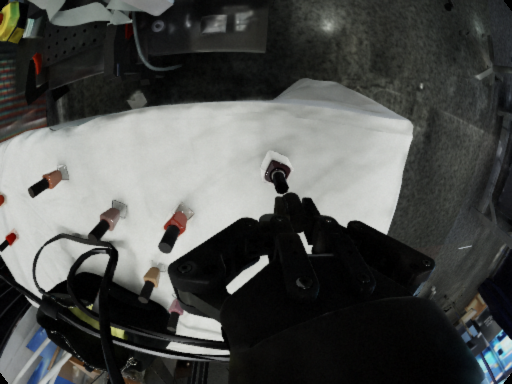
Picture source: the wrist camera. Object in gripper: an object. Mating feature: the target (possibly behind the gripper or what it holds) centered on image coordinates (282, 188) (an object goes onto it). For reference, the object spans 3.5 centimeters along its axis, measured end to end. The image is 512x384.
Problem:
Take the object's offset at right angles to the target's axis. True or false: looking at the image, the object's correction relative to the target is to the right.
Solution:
False

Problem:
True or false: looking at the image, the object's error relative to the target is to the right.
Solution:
True

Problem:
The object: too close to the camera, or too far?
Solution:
Too far

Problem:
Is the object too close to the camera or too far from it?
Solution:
Too far

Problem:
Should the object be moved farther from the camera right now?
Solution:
No
